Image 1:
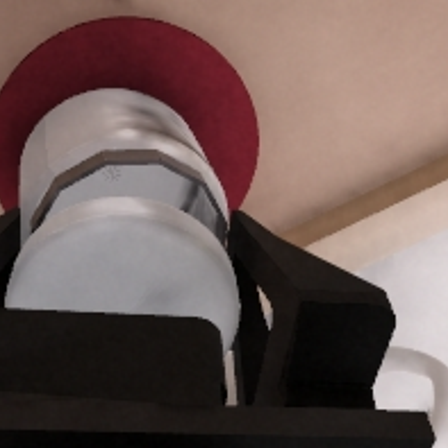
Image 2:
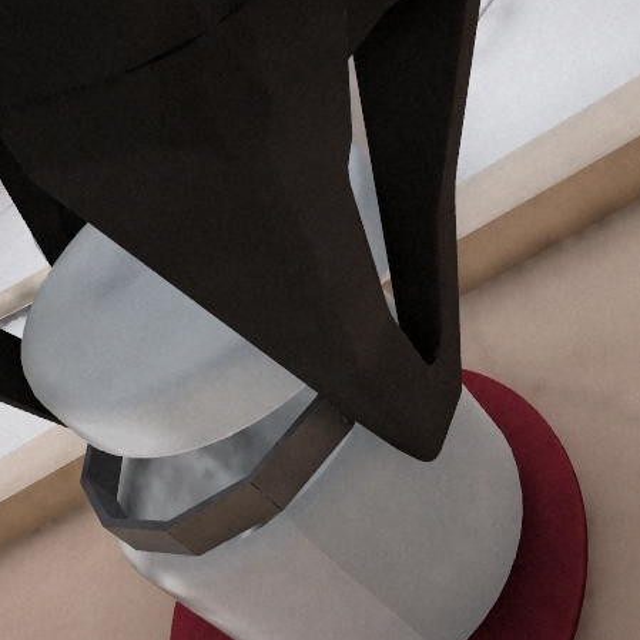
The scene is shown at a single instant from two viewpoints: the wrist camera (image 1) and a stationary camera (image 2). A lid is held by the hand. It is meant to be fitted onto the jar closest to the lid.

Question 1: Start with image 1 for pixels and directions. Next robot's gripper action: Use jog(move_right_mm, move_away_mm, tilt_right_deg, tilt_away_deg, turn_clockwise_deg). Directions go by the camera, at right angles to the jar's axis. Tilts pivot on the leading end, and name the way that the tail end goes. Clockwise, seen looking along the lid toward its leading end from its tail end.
jog(4.7, -9.7, 8, 3, 0)
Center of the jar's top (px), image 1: (131, 250)
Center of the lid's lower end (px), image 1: (125, 297)
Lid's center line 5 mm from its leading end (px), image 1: (124, 308)
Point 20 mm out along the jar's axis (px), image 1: (142, 290)
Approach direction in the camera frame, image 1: [-0.22, -0.53, 0.82]
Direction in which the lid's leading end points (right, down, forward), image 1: [-0.07, -0.52, 0.85]
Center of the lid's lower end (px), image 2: (217, 288)
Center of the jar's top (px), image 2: (210, 371)
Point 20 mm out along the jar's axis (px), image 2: (122, 290)
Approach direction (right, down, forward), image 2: [0.59, 0.66, 0.47]
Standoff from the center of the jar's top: 7.5 mm
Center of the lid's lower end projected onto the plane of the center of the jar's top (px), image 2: (246, 318)
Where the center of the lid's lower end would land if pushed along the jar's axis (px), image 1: (122, 282)
